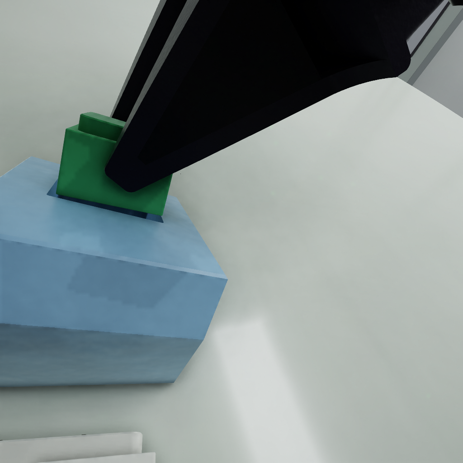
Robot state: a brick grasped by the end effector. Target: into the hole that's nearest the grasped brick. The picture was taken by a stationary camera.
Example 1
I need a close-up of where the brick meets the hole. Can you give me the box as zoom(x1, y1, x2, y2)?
zoom(0, 60, 260, 320)
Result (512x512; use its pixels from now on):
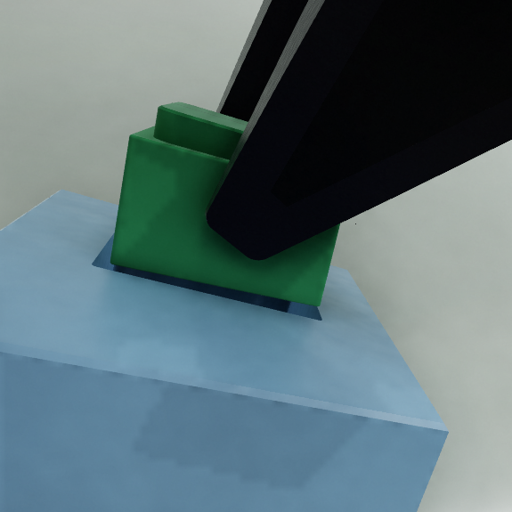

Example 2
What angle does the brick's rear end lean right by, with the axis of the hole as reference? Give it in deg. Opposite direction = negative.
-3

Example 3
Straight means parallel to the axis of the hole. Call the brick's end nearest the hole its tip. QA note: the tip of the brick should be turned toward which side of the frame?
Left

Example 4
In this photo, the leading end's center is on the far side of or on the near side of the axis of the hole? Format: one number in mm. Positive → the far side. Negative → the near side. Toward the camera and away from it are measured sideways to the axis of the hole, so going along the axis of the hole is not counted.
-1.1

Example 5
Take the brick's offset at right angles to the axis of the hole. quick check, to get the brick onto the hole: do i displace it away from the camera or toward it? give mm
away from the camera, 1.1 mm

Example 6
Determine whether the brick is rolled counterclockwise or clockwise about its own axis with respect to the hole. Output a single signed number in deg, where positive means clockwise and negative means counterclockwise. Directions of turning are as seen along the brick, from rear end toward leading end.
3

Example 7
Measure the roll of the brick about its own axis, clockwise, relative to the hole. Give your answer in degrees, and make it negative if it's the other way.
3

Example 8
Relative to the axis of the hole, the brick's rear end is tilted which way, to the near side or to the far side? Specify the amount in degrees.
1 deg to the near side

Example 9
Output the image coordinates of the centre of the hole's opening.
(217, 265)

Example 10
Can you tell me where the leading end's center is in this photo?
(226, 261)

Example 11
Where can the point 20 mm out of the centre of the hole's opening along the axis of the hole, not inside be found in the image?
(246, 158)

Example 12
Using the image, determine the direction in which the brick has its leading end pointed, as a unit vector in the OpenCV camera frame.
[-0.30, 0.91, 0.28]

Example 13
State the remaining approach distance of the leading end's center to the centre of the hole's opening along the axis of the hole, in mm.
1.6 mm
